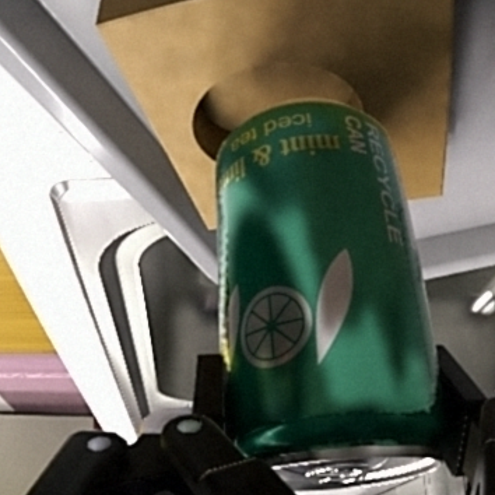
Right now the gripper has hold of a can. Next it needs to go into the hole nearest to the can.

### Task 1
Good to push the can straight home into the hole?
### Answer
Not yet. Move the can 7.4 mm left and 4.9 mm farther from the camera. Then slide it straight in.
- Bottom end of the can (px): (303, 145)
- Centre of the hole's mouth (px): (278, 125)
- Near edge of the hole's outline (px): (269, 63)
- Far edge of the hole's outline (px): (285, 176)
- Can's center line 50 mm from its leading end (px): (320, 281)
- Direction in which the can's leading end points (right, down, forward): [-0.03, -0.92, 0.40]
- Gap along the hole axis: 14.2 mm
